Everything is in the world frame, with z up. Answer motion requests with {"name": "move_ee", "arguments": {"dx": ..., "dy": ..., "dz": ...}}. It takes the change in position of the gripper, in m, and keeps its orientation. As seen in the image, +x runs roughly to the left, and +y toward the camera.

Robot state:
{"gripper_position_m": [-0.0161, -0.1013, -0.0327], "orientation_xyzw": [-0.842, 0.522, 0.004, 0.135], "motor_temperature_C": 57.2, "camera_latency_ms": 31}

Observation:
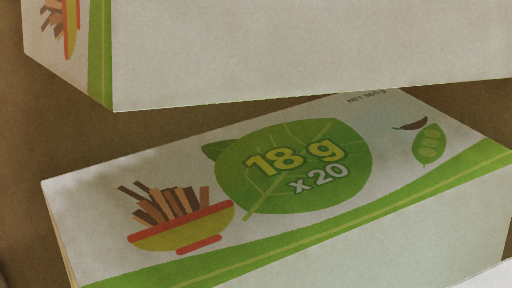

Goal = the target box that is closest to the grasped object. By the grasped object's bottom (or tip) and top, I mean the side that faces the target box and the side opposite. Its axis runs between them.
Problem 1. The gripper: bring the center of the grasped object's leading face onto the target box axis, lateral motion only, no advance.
{"name": "move_ee", "arguments": {"dx": 0.0059, "dy": 0.0048, "dz": 0.0000}}

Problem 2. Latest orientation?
[-0.842, 0.522, 0.004, 0.135]
